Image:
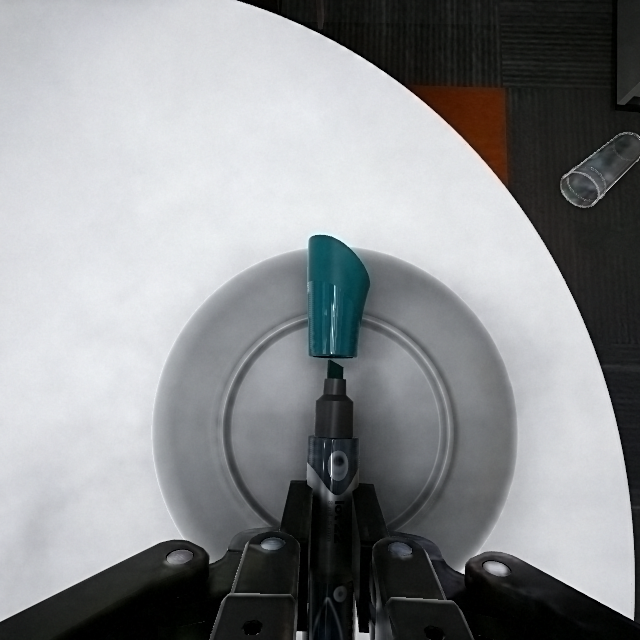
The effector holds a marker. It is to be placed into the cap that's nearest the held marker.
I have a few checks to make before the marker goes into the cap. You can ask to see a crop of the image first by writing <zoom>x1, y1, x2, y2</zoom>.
<zoom>290, 320, 420, 450</zoom>
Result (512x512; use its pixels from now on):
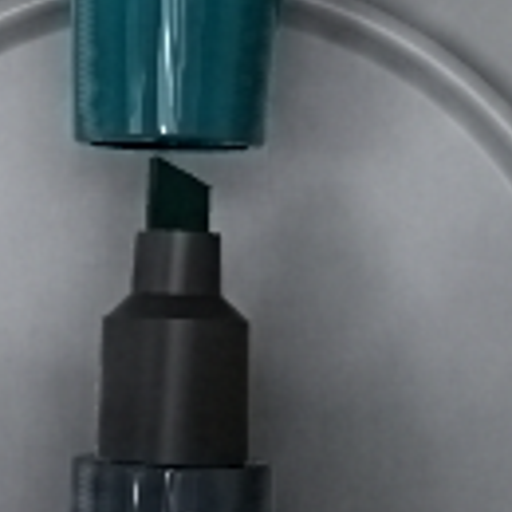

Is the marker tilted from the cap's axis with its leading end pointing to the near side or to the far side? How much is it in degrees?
Far side, 2.6 degrees

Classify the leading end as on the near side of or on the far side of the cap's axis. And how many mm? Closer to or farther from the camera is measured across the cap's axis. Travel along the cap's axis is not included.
Hard to tell from this view: probably between 19.0 mm to the near side and 4.0 mm to the far side. A closer look or another angle would help.

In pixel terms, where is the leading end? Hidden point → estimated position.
(170, 158)

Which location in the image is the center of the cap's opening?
(168, 146)

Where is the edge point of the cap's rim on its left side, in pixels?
(88, 143)

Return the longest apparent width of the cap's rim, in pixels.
161 px

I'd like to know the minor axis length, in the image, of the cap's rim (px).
10 px

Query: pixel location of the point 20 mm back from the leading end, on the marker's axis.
(163, 405)

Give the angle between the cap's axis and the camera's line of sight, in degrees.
86.5 degrees

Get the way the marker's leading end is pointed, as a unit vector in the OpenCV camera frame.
[0.03, -0.98, 0.19]

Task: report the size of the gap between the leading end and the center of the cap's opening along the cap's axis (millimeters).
1.2 mm

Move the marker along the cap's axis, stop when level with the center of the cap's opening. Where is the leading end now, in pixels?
(170, 143)

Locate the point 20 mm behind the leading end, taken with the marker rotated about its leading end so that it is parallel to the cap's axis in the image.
(163, 404)

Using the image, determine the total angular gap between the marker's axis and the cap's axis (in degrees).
2.6 degrees
